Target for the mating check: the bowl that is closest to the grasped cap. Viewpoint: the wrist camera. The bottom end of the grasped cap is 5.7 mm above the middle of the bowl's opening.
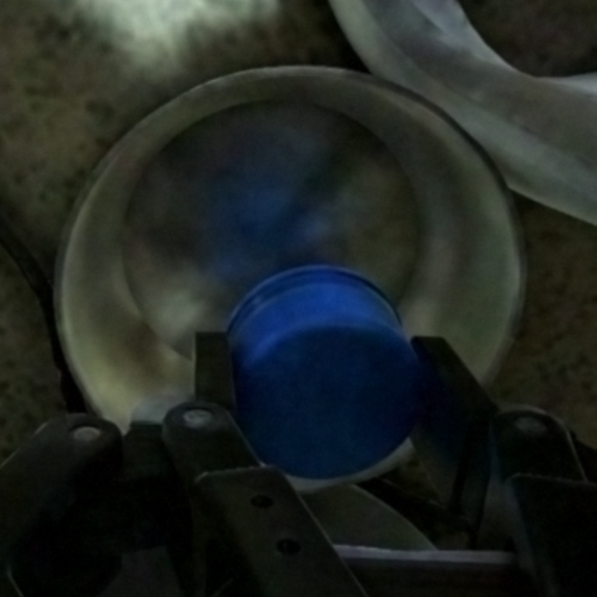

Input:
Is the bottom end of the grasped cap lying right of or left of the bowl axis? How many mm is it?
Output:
3.4 mm right
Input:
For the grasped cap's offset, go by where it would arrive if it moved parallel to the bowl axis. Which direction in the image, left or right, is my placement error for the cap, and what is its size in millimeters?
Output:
Right, 3.4 mm
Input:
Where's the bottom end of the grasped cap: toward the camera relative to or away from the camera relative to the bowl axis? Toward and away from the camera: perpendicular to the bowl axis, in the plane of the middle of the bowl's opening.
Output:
Away
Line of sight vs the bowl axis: 25.4°
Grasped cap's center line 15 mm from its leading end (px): (319, 379)
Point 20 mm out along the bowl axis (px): (294, 348)
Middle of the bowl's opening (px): (284, 309)
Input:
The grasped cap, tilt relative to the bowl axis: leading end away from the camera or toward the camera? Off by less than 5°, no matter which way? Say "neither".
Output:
neither
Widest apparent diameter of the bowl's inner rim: 462 px
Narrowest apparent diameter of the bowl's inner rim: 411 px
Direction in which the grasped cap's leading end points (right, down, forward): [0.06, -0.43, 0.90]
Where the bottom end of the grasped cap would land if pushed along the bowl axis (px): (306, 336)
